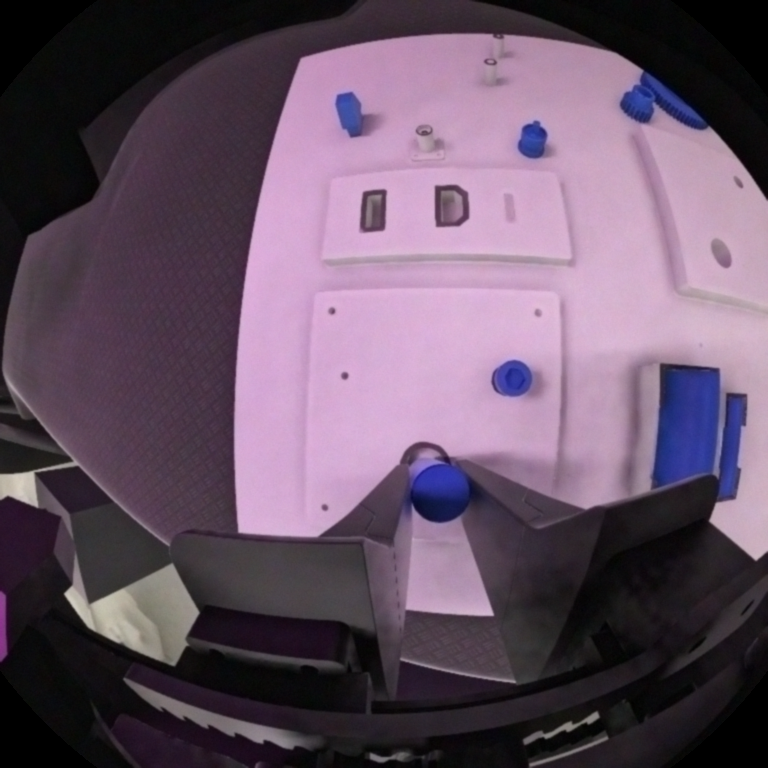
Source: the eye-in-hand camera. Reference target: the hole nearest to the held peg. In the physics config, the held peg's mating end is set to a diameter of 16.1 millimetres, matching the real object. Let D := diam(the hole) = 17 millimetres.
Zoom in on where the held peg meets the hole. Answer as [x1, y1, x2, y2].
[340, 410, 500, 570]
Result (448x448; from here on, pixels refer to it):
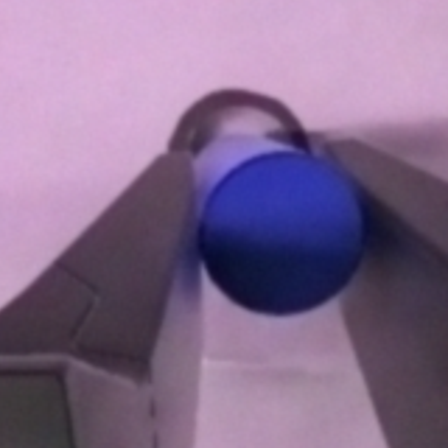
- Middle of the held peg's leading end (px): [240, 187]
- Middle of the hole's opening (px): [239, 162]
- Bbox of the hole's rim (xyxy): [182, 106, 296, 216]
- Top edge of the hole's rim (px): [240, 105]
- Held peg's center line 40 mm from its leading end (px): [271, 222]
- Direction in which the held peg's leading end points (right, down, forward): [0.05, 0.18, 0.98]
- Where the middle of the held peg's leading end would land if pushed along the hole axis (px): [242, 182]
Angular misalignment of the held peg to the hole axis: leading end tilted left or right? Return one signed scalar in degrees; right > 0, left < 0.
-10
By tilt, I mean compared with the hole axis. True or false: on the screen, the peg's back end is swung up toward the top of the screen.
True
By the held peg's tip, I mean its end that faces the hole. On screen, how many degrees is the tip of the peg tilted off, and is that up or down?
9°, down
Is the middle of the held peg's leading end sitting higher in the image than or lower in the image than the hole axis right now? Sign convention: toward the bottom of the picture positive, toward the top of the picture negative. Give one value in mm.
3.1
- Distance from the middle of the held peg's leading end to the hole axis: 3.2 mm
